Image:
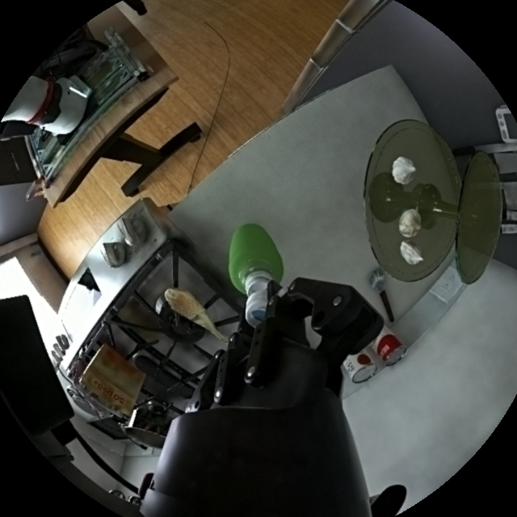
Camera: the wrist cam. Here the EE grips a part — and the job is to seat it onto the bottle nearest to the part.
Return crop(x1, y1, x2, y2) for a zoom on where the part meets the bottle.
crop(180, 250, 280, 350)
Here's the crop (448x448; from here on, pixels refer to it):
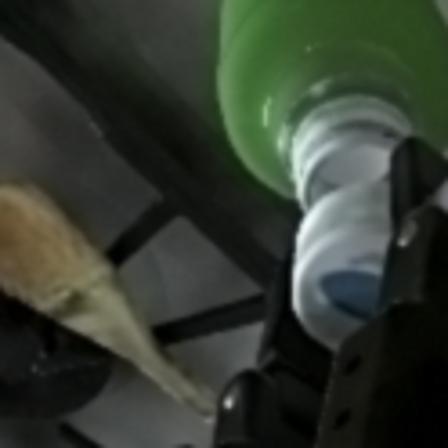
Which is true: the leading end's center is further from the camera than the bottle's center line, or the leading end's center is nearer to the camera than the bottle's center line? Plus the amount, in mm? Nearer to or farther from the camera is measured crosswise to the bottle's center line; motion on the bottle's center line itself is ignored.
further, 2 mm
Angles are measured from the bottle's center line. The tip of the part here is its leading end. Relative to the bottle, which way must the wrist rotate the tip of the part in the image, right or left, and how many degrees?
Left, 6 degrees
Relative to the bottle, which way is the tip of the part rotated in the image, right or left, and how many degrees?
Right, 6 degrees
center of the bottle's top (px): [363, 194]
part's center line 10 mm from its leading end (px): [374, 277]
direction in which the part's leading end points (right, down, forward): [0.02, -0.32, 0.95]
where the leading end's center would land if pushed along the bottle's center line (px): [364, 204]
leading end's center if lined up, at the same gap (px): [373, 238]
